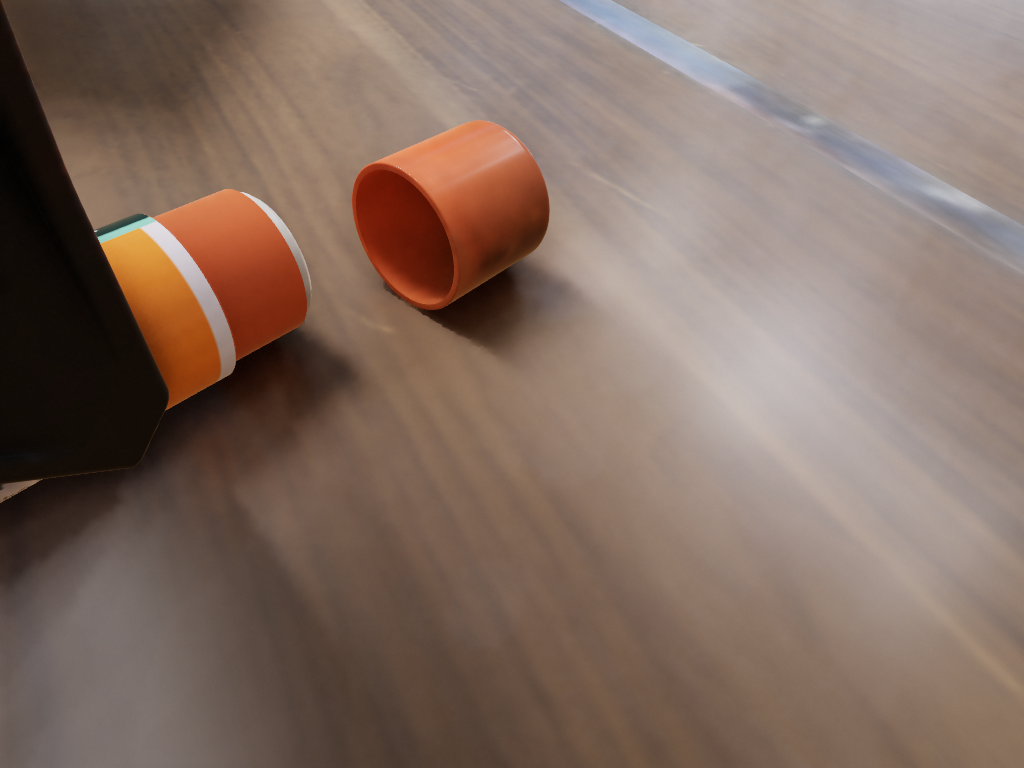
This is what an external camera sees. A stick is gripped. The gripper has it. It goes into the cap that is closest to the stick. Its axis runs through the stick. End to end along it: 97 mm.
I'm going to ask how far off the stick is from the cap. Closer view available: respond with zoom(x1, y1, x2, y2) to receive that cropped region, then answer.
zoom(70, 0, 510, 440)
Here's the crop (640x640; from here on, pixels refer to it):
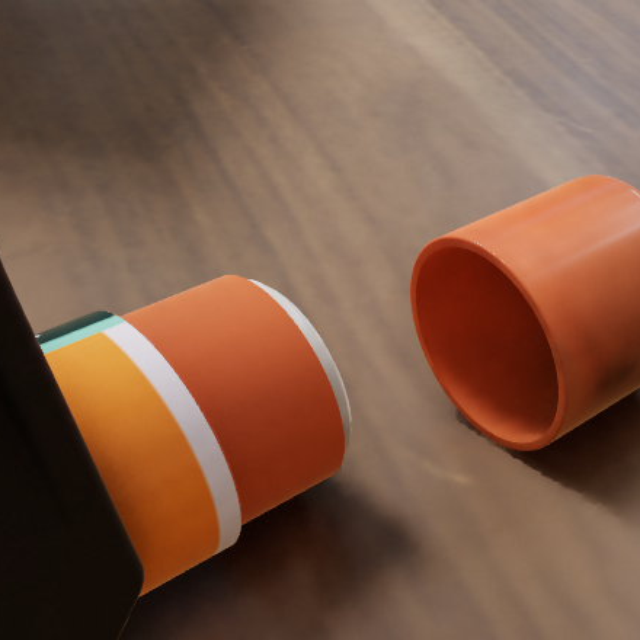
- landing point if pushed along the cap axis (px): (420, 311)
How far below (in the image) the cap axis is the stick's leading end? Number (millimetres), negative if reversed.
-7.4
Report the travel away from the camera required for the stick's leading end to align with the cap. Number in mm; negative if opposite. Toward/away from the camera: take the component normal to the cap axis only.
-9.1
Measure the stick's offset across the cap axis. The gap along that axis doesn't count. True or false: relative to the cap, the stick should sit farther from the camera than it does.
False
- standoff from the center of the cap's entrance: 18.8 mm
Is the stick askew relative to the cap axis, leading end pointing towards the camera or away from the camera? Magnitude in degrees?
away, 1 degree
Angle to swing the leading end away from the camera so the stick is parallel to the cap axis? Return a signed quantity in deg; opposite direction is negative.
-1
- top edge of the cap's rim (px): (433, 250)
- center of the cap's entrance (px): (484, 348)
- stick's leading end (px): (293, 371)
